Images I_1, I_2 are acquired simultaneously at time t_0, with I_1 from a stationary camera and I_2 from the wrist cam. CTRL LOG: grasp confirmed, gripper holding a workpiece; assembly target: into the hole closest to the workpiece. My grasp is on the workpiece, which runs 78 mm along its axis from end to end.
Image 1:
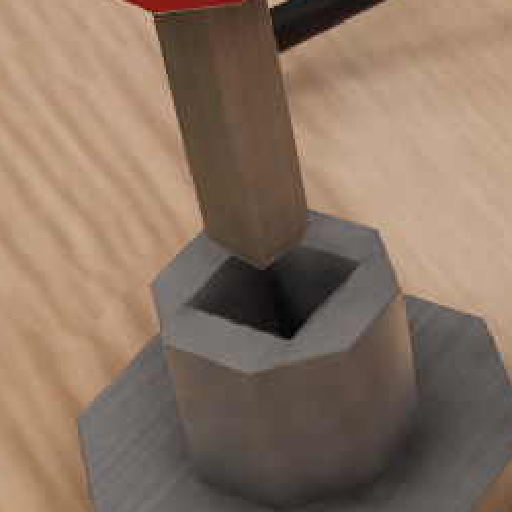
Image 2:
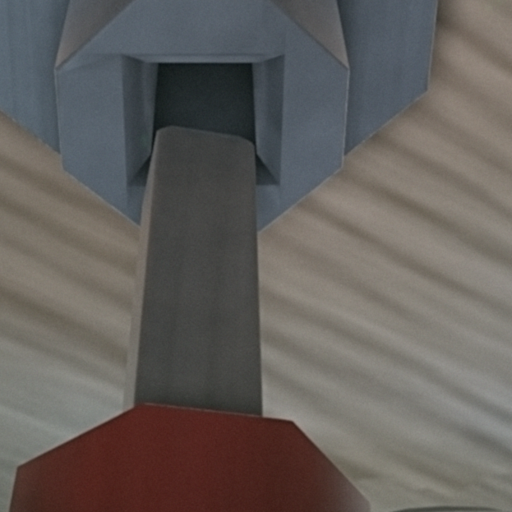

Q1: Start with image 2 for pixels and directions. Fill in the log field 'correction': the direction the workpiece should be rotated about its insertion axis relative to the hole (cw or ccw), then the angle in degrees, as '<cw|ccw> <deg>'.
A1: ccw 10.6
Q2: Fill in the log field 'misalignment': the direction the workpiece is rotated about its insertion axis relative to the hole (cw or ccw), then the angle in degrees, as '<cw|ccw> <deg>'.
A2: cw 10.6
